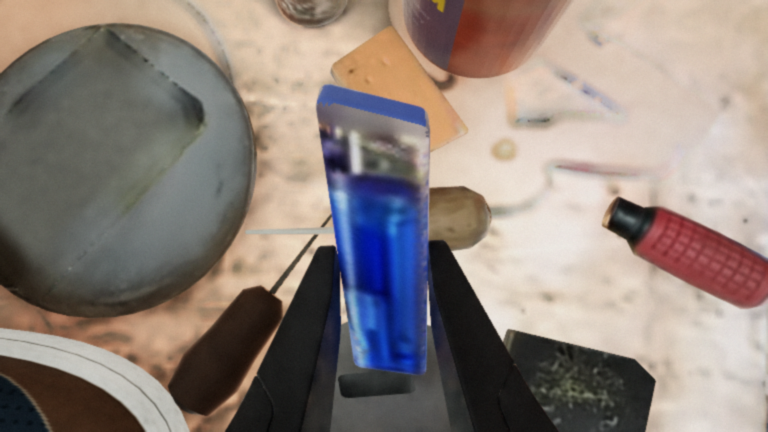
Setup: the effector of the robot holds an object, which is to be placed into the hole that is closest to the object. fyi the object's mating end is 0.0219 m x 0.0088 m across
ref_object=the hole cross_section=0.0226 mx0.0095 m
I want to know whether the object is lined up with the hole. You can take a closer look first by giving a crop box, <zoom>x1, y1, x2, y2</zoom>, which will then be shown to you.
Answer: <zoom>200, 42, 590, 432</zoom>
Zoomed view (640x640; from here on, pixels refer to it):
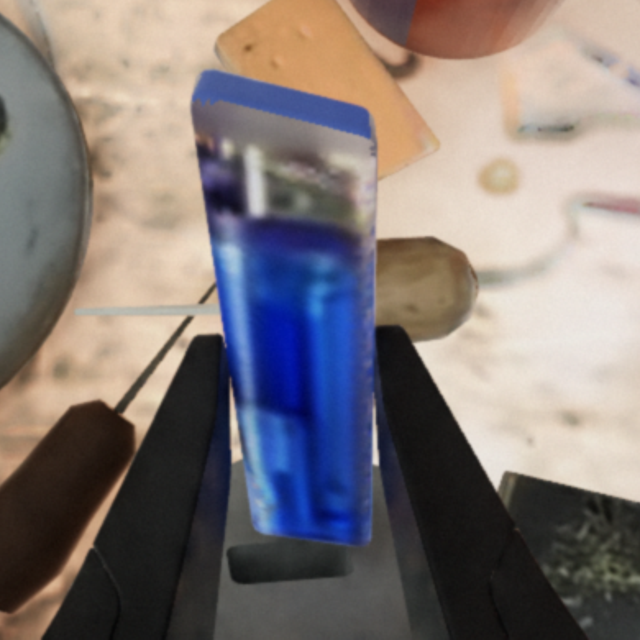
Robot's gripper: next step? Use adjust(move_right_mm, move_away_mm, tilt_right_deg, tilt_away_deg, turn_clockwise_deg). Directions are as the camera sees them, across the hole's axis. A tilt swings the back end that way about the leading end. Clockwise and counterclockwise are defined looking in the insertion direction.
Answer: adjust(-4.5, 0.5, 0, 12, -14)
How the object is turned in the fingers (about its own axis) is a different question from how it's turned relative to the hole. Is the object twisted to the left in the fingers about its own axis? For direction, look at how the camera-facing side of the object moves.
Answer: Yes
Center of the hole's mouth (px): (289, 560)
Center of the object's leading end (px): (311, 523)
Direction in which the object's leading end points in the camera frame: [0.05, 0.78, 0.63]
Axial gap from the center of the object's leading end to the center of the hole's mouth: 0.0085 m
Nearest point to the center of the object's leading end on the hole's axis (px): (285, 524)
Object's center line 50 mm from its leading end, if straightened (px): (289, 264)
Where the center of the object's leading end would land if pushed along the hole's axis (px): (314, 559)
